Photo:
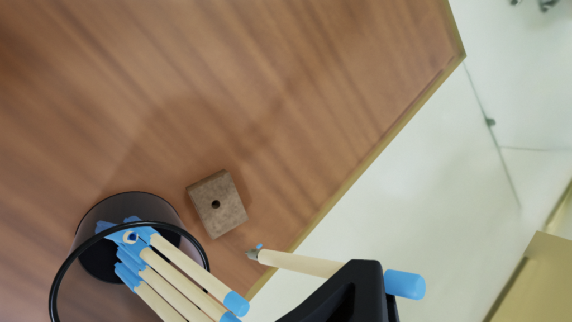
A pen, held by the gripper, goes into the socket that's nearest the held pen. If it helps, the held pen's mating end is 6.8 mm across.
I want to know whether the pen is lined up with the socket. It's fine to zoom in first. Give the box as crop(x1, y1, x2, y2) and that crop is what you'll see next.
crop(170, 180, 300, 310)
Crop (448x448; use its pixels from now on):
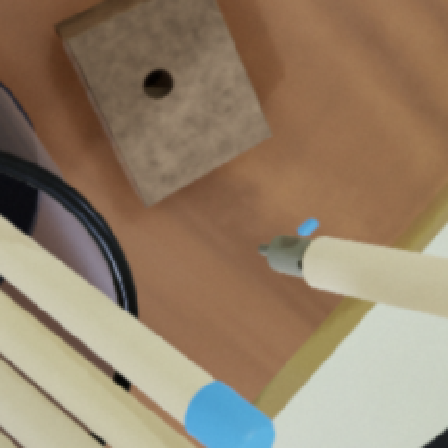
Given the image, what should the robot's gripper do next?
Tilt the pen's back end 15 deg left and 13 deg down in the image, pivoting on its leading end. Move the pen 6 mm right and 5 mm up in the image. Then push it straight in.
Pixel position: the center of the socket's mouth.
(158, 84)
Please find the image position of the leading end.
(259, 248)
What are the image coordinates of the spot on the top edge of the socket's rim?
(157, 69)
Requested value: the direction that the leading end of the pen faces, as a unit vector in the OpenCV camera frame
[-0.67, 0.10, 0.73]
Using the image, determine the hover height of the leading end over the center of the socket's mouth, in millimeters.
91 mm
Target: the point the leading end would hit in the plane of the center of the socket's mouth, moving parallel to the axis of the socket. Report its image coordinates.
(135, 107)
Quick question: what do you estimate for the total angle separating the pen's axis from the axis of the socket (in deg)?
20 deg
